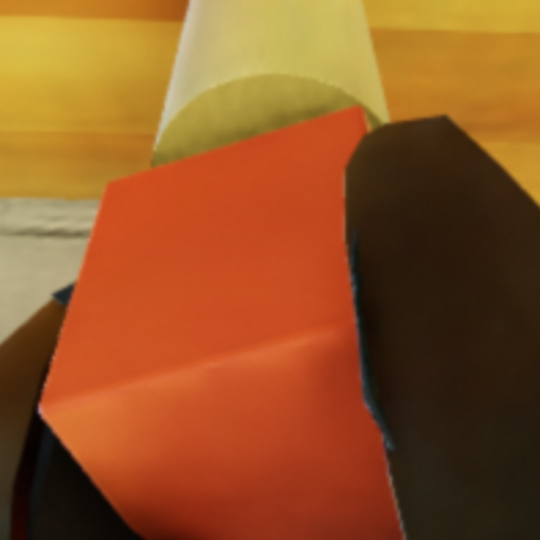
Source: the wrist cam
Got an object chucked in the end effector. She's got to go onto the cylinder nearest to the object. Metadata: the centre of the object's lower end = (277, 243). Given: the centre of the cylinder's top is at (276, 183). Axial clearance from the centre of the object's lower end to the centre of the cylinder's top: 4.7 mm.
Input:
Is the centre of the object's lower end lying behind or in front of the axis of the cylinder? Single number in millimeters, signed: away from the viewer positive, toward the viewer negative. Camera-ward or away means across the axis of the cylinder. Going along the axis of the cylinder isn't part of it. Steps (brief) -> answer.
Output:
Leading end at (277, 243), cylinder at (276, 183)
Gap along the axis ≈ 4.7 mm
Pushed straight on, it lands at (277, 218)
Its miss has a component of 34.6 px away from the viewer
Scale that way ≈ 6.77 px/mm
Offset = 34.6 / 6.77 = 5.1 mm
Answer: +5.1

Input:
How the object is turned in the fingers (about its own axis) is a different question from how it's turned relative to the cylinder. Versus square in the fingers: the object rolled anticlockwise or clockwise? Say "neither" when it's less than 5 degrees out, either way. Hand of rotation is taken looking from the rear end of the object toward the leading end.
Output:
Clockwise

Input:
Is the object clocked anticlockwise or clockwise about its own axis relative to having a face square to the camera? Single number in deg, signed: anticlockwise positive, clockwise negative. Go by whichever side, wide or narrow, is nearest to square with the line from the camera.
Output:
+20

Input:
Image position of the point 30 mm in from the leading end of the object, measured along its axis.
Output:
(276, 472)

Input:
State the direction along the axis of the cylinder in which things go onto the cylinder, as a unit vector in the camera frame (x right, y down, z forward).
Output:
[-0.03, -0.53, 0.84]

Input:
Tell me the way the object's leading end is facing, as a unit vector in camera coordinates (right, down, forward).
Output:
[-0.03, -0.53, 0.85]

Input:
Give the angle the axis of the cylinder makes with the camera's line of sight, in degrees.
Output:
35 degrees

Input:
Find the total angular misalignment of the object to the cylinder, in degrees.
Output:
1 degree
